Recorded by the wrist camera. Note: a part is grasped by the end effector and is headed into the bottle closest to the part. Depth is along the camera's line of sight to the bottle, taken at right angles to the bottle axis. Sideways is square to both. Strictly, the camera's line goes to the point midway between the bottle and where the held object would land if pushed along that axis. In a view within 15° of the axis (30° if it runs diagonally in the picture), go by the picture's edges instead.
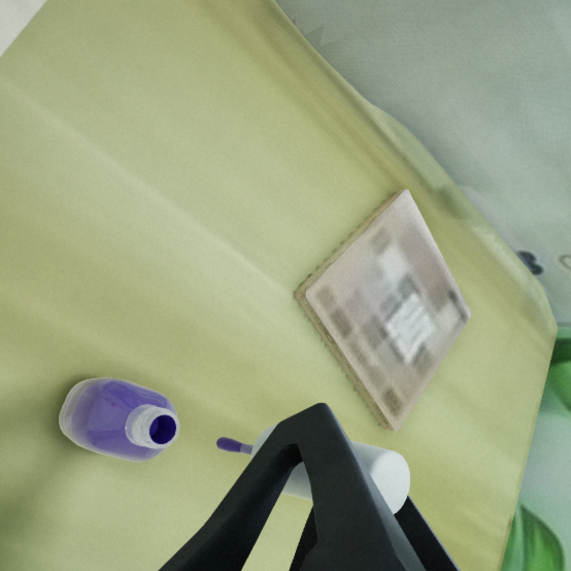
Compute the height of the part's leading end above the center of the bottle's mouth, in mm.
23.9

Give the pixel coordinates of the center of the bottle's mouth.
(163, 429)

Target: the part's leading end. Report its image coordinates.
(220, 442)

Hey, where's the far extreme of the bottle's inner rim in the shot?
(175, 432)

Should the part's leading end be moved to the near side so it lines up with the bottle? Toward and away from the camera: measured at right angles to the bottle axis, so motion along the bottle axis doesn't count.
Yes

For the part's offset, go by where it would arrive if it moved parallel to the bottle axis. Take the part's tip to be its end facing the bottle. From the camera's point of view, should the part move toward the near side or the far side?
Toward the near side.

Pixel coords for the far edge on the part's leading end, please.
(225, 444)

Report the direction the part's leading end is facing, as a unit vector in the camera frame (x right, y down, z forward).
[-0.70, 0.06, 0.71]

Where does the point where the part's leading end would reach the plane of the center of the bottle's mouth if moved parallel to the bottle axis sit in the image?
(180, 432)

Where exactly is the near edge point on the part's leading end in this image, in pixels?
(214, 441)

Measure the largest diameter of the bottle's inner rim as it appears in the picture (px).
30

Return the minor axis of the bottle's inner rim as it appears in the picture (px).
25
